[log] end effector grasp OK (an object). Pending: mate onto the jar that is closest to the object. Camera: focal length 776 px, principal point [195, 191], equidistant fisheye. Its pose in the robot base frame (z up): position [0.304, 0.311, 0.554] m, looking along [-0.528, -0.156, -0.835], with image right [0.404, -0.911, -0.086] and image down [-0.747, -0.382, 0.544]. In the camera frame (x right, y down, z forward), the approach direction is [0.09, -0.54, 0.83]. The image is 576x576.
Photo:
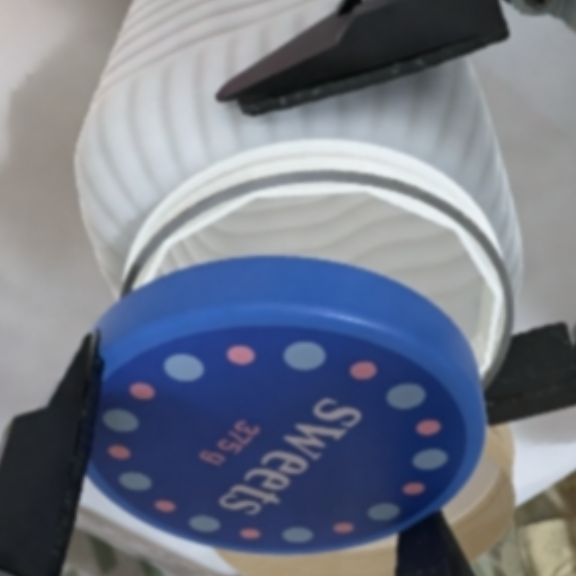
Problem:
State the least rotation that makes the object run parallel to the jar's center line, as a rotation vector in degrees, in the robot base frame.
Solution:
[0, 3, 0]
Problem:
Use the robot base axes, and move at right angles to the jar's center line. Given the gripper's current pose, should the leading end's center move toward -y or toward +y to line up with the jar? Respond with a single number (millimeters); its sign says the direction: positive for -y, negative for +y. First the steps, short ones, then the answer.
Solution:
Move to the right ≈ 8.7 mm, along [0.49, -0.87, 0.00]
Move further from the camera ≈ -12.3 mm, along [-0.87, -0.49, 0.00]
y: 8.7 × -0.87 + -12.3 × -0.49 = -1.5 mm
Answer: +1.5
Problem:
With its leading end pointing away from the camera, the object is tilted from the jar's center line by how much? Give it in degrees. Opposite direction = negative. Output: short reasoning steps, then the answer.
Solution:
Leading end at [276, 411]
10 mm back along its center line: [274, 448]
If it were straight, that would be at [275, 447]
The difference has a component of 1.1 px further from the camera
At about 2.94 px/mm, that's 1.1 / 2.94 = 0.4 mm
Its back end leans asin(0.4 / 10) = 2° that way, so its leading end points nearer to the camera
Answer: -2
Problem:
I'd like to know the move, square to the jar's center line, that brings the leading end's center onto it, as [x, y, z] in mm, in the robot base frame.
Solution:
[15.0, -1.6, 0.0]
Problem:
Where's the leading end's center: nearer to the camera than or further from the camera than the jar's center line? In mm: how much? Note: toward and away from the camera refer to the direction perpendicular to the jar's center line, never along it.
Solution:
further, 12.3 mm
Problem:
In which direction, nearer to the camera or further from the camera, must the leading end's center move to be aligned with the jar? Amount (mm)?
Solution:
nearer, 12.3 mm
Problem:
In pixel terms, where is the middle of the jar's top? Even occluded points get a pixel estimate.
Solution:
[316, 345]
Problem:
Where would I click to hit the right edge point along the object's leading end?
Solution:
[478, 407]
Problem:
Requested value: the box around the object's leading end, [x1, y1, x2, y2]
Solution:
[75, 255, 480, 515]
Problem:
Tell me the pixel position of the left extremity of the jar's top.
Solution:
[116, 347]
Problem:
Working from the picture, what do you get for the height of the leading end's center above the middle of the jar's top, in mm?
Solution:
7.6 mm
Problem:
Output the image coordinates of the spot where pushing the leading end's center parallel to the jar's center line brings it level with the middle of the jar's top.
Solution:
[276, 385]
